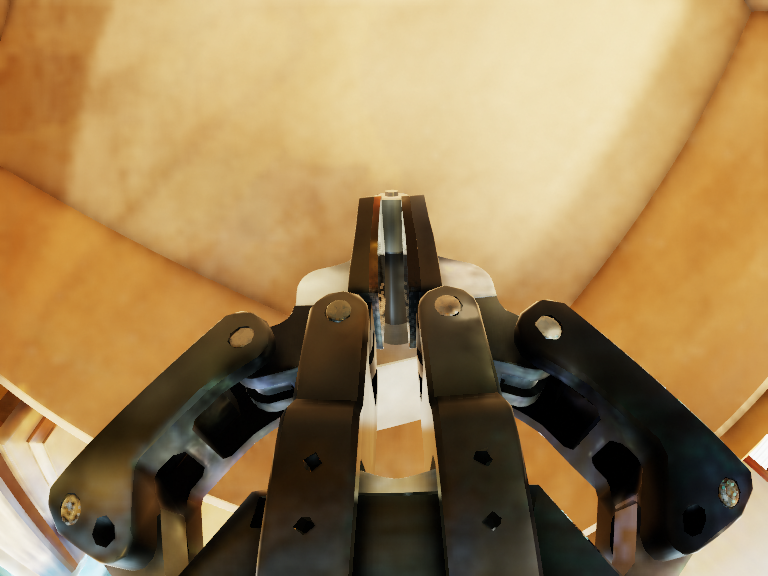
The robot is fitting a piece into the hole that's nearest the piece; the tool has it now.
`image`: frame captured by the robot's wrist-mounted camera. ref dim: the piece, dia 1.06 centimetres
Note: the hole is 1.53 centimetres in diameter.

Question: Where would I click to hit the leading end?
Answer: (395, 318)

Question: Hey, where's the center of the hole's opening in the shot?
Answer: (397, 331)

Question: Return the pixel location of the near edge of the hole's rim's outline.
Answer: (398, 345)

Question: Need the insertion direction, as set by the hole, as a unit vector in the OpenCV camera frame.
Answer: [0.05, 0.87, 0.49]

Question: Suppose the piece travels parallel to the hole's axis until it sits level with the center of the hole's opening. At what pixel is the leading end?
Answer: (396, 336)

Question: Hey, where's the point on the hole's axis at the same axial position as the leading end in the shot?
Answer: (396, 314)

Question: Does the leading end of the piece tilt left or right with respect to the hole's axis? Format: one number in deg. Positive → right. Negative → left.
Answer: -1

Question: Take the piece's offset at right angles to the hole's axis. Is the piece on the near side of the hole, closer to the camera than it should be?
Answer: Yes

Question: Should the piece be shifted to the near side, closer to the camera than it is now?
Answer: No

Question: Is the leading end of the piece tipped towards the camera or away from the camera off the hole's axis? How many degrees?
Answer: 0 degrees
